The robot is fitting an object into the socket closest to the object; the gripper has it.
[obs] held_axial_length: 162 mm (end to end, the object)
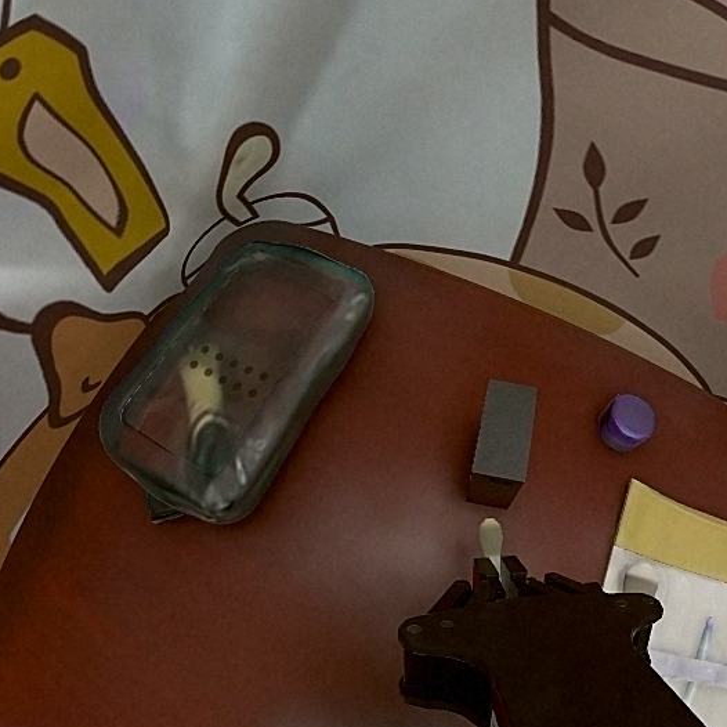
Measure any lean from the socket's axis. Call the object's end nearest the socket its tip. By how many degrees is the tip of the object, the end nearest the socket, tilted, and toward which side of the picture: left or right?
16° to the left
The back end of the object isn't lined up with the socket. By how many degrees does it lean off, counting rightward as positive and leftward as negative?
+16°
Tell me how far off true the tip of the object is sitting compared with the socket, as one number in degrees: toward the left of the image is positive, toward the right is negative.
16°
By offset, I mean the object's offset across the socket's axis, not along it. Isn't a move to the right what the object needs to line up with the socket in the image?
Yes
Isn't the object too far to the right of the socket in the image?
No
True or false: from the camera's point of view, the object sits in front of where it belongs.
True
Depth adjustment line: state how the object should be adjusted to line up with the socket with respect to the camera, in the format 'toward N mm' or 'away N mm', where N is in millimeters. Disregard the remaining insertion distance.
away 3.7 mm
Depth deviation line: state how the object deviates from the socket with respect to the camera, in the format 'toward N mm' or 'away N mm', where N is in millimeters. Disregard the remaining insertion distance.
toward 3.7 mm
